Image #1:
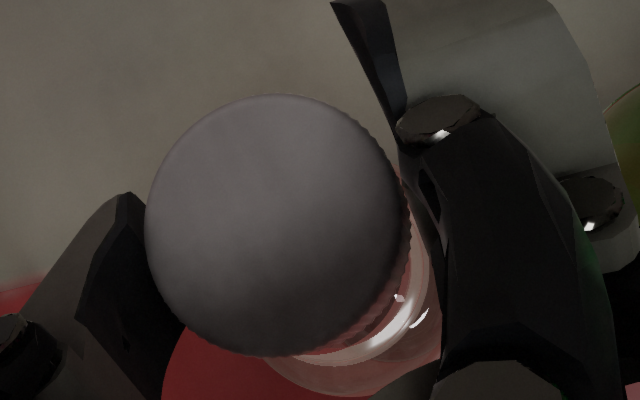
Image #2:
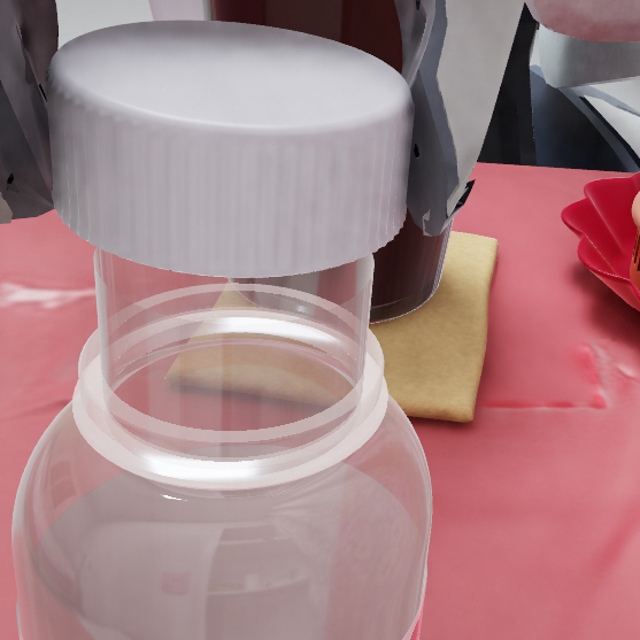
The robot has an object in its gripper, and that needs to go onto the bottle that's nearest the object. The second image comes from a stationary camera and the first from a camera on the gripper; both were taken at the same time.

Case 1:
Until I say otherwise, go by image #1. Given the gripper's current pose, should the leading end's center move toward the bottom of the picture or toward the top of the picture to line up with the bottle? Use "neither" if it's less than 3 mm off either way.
down

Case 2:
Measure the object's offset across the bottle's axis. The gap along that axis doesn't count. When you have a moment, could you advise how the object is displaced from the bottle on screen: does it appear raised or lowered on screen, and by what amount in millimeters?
Raised, 3.8 mm

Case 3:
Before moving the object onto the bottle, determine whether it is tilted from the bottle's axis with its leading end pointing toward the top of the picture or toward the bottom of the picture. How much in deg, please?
up, 1 degree

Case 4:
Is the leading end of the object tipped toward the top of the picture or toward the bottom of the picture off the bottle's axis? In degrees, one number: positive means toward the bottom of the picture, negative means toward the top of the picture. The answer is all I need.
-1
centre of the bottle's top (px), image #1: (326, 265)
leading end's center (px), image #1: (292, 232)
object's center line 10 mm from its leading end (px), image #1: (278, 225)
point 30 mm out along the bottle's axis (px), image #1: (292, 252)
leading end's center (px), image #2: (239, 199)
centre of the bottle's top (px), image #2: (239, 352)
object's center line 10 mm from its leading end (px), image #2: (240, 126)
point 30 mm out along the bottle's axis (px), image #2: (242, 163)
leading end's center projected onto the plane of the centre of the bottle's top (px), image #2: (237, 368)
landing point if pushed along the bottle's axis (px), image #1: (322, 247)
